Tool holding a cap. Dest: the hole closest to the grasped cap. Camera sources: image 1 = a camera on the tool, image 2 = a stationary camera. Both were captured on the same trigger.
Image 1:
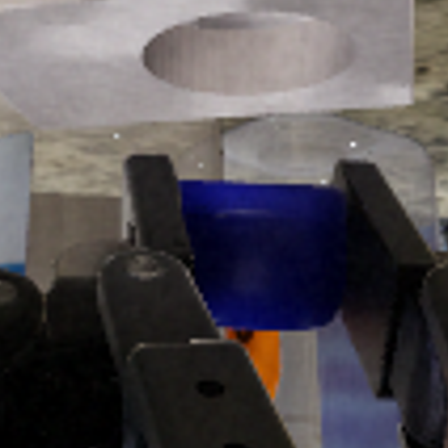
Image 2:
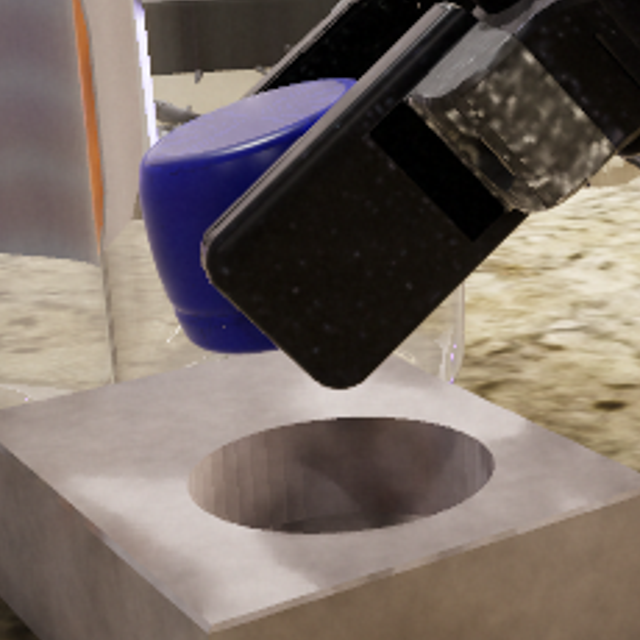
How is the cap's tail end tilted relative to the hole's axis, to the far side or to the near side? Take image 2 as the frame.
near side
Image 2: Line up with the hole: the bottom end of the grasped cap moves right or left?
right
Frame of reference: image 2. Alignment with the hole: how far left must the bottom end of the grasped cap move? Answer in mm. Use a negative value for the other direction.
-1.7
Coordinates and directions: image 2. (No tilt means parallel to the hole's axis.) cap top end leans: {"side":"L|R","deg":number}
{"side":"L","deg":16}
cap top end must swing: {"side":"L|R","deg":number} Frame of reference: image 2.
{"side":"R","deg":16}
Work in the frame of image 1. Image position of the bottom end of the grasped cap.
[251, 182]
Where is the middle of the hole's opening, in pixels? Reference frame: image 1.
[247, 57]
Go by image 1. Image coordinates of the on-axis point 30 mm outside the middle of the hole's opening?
[252, 228]
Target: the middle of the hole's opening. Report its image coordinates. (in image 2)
[342, 470]
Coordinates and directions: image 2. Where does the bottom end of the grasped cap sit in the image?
[316, 298]
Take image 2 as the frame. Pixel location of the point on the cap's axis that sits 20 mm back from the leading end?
[256, 138]
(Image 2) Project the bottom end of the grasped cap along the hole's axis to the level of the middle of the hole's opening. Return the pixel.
[327, 473]
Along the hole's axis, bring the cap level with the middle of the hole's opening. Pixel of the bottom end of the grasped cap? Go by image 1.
[248, 61]
